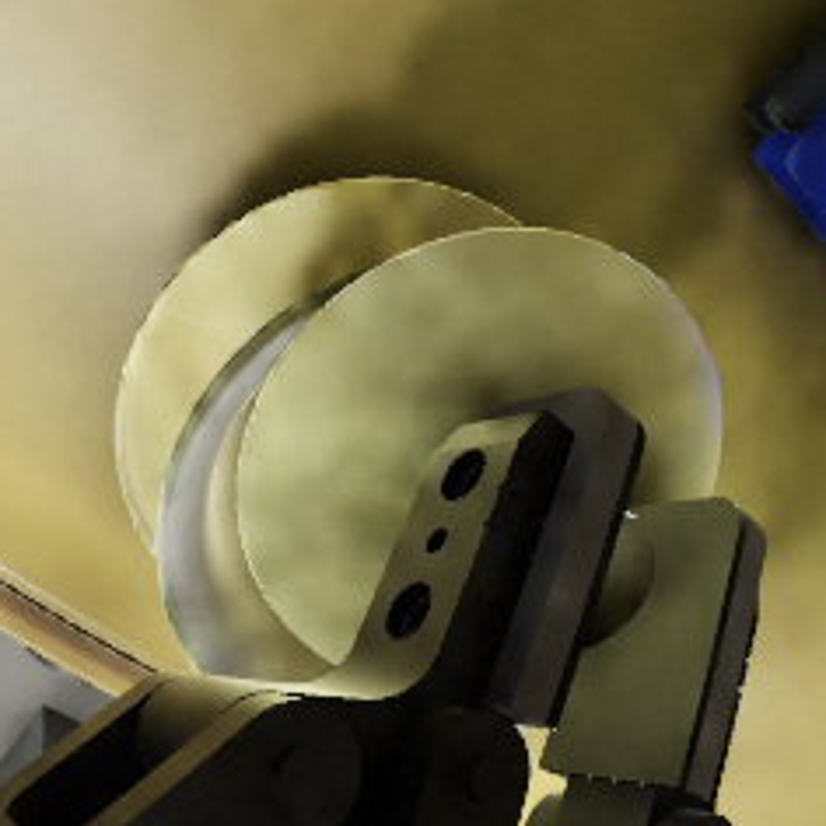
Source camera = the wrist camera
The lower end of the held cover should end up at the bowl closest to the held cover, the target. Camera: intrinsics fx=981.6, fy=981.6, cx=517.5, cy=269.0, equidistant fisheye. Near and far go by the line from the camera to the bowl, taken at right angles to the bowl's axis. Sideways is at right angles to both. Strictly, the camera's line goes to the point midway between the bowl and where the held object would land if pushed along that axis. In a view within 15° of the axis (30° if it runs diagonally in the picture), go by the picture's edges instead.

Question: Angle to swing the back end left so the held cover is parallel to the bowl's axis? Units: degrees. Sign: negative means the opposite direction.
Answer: -2

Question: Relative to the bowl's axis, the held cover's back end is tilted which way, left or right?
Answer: left

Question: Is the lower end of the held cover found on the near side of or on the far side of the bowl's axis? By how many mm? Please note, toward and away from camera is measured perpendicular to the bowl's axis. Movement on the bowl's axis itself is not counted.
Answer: near side, 7 mm

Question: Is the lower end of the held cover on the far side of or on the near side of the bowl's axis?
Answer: near side
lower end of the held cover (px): x=496, y=480
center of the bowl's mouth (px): x=448, y=534
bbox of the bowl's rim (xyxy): [172, 272, 682, 746]
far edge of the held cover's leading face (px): x=611, y=626
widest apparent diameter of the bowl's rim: 532 px
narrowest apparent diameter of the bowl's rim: 446 px
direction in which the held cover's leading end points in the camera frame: [-0.36, -0.25, 0.90]
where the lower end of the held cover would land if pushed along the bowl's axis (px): x=480, y=463
